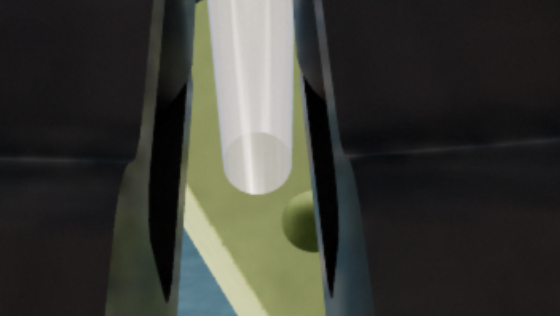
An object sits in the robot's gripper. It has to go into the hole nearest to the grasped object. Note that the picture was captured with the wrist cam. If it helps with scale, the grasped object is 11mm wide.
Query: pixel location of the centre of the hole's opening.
(314, 221)
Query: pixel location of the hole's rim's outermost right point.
(347, 217)
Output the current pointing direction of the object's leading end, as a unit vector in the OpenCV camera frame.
[0.04, 0.52, 0.85]
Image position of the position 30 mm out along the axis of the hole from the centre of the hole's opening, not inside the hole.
(308, 145)
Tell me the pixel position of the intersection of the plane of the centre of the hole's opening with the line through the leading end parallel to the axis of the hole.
(268, 227)
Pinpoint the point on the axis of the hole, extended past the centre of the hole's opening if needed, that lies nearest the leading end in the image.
(309, 155)
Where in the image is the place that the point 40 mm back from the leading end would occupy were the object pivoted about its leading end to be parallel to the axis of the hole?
(235, 30)
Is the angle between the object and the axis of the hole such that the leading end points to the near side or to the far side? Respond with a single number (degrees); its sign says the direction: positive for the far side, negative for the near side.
1
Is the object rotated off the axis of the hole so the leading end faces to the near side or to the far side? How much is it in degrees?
far side, 1 degree
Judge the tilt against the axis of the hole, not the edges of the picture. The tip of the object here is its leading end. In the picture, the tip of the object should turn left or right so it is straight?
right
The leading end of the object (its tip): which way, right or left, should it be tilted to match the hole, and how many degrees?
Right, 3°
